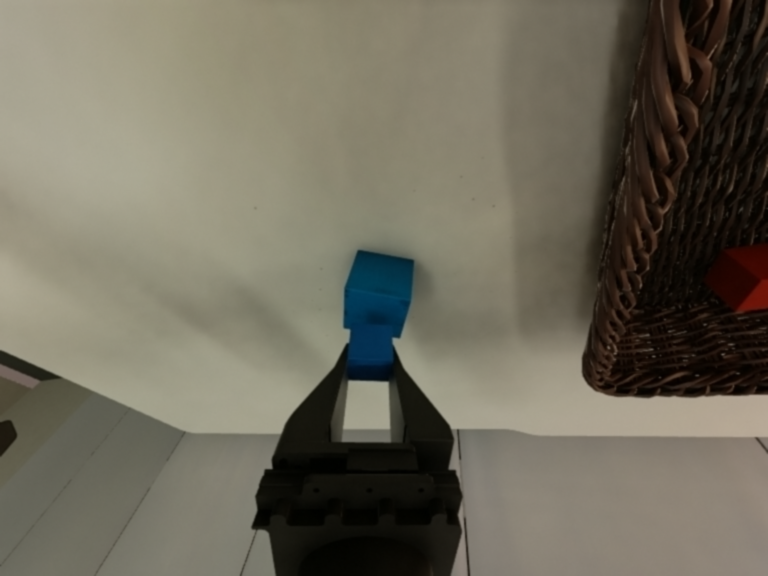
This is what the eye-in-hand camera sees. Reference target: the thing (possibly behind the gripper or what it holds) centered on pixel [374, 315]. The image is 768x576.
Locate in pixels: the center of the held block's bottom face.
(370, 336)
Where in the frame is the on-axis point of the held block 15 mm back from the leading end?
(369, 353)
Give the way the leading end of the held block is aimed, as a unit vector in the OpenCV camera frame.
[-0.01, -0.69, 0.72]
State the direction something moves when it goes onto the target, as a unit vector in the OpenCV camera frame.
[0.13, -0.68, 0.72]
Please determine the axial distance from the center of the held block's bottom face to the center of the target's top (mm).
18.1
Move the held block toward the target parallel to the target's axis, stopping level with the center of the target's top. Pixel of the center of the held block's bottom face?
(374, 317)
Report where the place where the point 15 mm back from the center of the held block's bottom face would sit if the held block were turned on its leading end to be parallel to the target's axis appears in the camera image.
(366, 353)
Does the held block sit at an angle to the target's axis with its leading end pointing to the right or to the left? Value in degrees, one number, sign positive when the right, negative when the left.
-8
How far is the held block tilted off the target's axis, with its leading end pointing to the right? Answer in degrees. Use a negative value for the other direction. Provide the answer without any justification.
-8
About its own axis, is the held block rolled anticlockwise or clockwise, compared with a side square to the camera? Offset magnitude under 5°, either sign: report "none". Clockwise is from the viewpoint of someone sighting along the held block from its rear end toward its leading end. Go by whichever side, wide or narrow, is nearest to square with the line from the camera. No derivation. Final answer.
none
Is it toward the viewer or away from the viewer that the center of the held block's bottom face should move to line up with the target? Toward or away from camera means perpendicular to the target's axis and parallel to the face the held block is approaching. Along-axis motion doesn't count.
Toward
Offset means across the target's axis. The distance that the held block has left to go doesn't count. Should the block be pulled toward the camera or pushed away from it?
pulled
